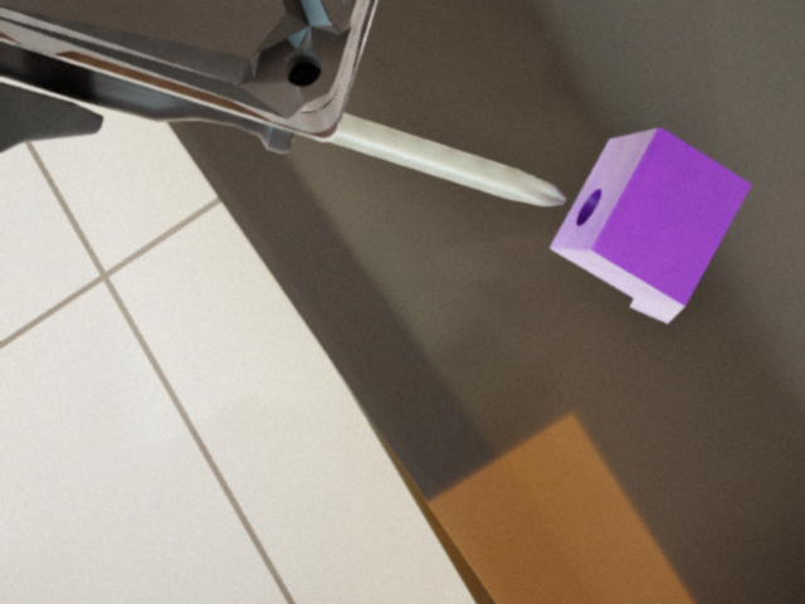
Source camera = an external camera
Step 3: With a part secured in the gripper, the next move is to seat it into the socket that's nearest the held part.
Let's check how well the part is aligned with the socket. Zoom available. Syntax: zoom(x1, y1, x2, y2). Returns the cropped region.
zoom(430, 80, 680, 330)
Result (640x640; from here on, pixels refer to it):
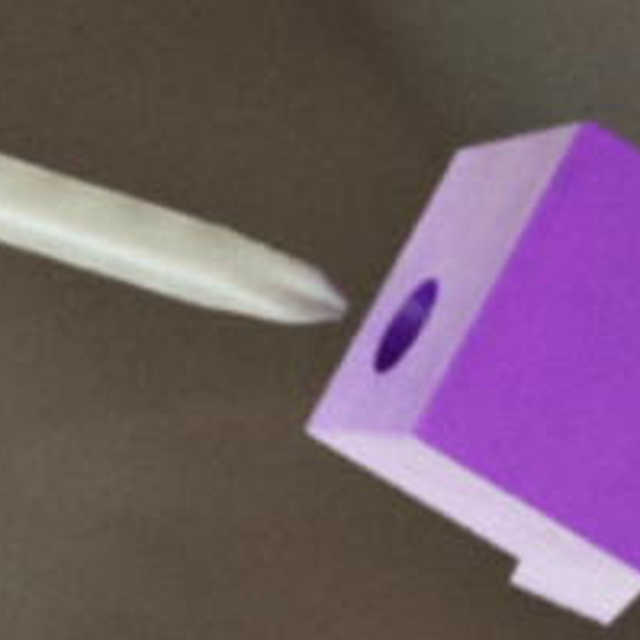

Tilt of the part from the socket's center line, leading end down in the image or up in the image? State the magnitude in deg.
13° up

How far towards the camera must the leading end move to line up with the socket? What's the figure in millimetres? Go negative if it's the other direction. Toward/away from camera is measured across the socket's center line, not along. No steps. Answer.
8.5

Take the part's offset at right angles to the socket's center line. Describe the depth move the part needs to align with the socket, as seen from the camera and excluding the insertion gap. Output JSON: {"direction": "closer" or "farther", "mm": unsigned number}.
{"direction": "closer", "mm": 8.5}
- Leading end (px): (343, 309)
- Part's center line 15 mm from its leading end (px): (154, 247)
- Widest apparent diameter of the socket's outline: 110 px
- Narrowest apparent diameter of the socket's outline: 31 px
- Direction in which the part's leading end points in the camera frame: [0.95, 0.28, 0.16]
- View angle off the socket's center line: 74°
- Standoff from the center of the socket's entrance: 2.2 mm
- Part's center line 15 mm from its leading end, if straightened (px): (173, 205)
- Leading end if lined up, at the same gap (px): (379, 310)
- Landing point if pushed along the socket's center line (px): (368, 324)
